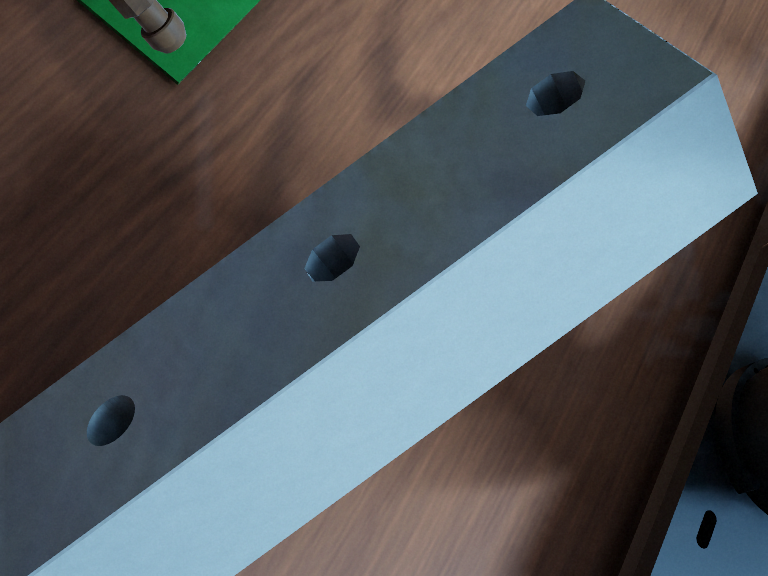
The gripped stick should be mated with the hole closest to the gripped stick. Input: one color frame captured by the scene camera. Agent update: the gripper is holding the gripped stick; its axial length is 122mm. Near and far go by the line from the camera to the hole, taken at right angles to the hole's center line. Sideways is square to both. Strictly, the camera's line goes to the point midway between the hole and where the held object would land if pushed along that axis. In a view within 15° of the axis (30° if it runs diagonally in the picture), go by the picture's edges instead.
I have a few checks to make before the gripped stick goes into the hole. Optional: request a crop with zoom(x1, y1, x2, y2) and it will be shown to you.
zoom(0, 0, 460, 460)
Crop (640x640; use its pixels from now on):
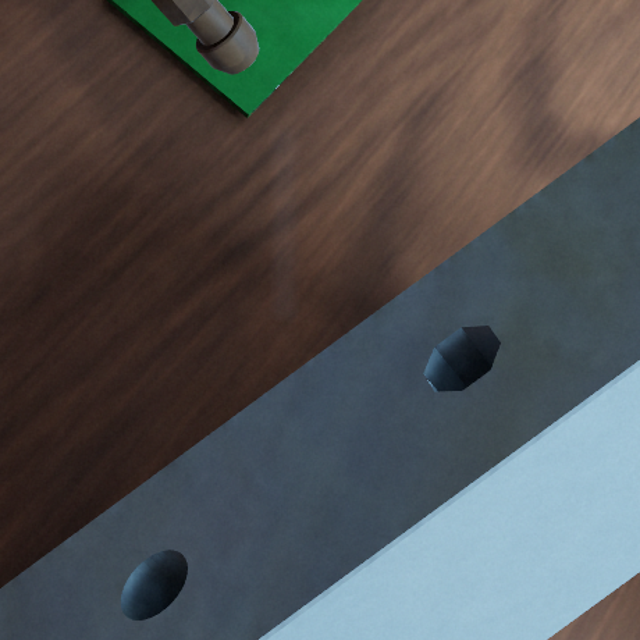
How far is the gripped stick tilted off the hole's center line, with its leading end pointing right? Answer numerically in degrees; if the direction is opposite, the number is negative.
3
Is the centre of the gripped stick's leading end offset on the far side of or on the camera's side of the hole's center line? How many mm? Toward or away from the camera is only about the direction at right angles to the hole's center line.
far side, 2.3 mm
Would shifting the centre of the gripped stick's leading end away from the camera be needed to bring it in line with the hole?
no
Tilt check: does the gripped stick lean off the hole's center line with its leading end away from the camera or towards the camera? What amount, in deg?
away, 2°
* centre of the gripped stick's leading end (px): (243, 60)
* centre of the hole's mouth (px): (461, 358)
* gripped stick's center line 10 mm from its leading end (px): (199, 9)
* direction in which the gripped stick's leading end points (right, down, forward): [0.48, 0.55, 0.69]
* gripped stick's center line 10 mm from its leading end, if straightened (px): (201, 7)
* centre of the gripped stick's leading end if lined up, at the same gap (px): (237, 74)
